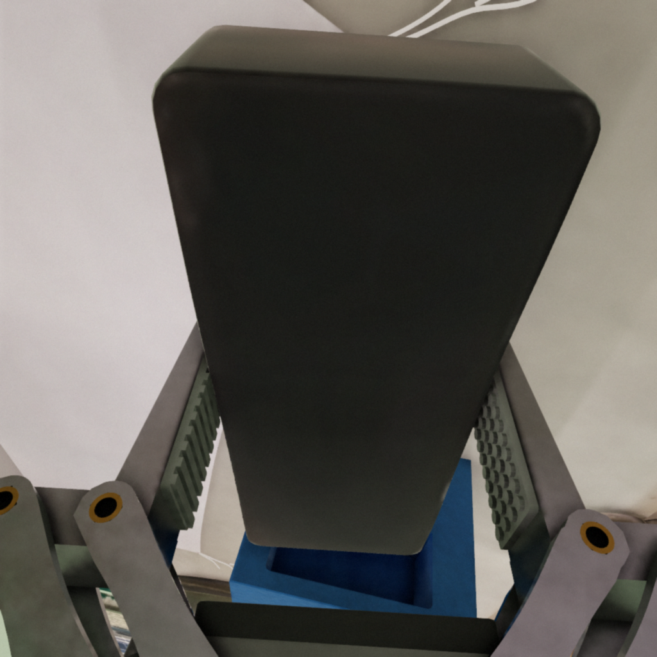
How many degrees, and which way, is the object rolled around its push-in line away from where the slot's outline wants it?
8° counterclockwise.
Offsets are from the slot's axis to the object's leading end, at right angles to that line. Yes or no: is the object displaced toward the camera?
No
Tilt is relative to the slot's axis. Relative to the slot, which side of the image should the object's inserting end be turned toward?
Left
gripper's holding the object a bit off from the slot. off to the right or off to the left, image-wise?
to the left
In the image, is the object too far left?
Yes
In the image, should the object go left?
No
